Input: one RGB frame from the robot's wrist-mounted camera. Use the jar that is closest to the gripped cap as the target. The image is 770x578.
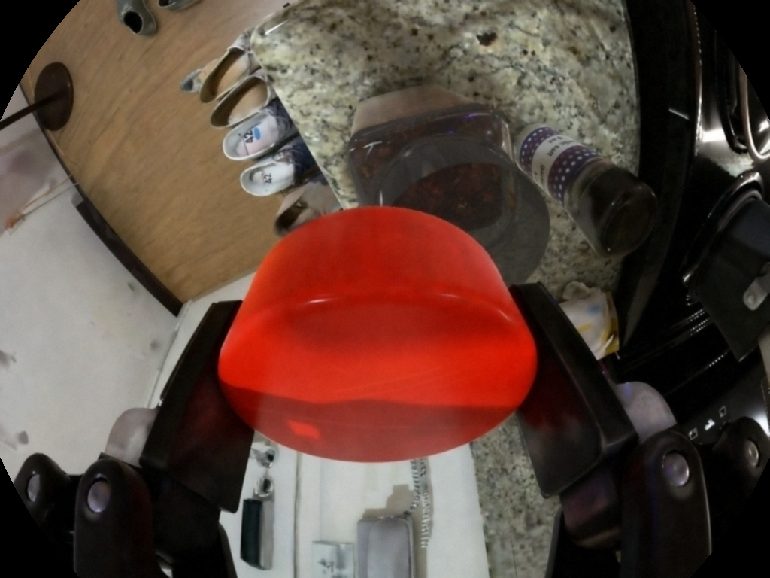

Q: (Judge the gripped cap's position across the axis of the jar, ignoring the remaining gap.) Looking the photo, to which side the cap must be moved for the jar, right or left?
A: Right
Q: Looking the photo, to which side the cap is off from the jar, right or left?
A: Left
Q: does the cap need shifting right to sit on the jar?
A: yes
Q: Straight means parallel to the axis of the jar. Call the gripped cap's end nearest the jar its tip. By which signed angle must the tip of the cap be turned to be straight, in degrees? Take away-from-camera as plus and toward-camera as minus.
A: -5.7°
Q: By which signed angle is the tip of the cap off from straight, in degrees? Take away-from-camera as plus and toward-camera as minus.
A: +5.7°
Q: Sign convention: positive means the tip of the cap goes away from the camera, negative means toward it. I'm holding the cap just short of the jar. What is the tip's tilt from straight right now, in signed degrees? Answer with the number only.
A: 5.7
